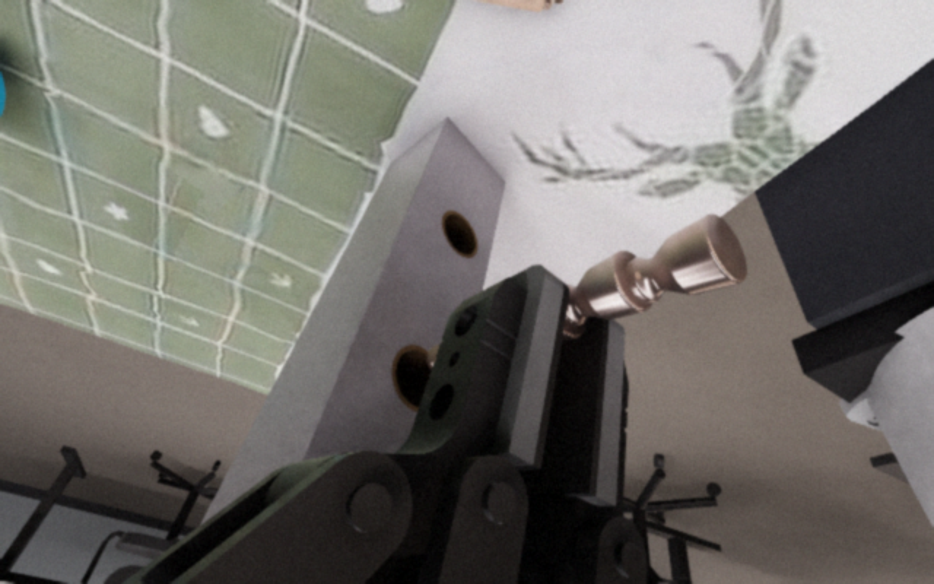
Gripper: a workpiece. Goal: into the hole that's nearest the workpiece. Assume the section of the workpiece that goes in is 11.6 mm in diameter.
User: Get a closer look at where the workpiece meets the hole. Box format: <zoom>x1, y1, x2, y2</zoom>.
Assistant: <zoom>320, 310, 470, 460</zoom>
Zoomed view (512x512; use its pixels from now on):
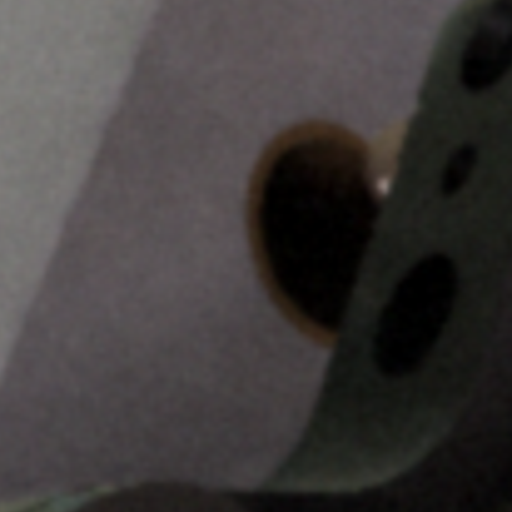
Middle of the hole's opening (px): (337, 233)
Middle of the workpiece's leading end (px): (403, 174)
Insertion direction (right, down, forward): [-0.73, 0.36, 0.58]
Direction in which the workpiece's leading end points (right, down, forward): [-0.60, 0.33, 0.73]
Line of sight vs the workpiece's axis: 36 degrees
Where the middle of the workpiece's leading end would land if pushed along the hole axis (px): (325, 205)
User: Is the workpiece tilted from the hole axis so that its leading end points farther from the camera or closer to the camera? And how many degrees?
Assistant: Farther, 12 degrees
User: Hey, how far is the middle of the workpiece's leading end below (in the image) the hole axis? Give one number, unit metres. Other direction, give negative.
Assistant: -0.003
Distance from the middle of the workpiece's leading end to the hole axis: 0.003 m
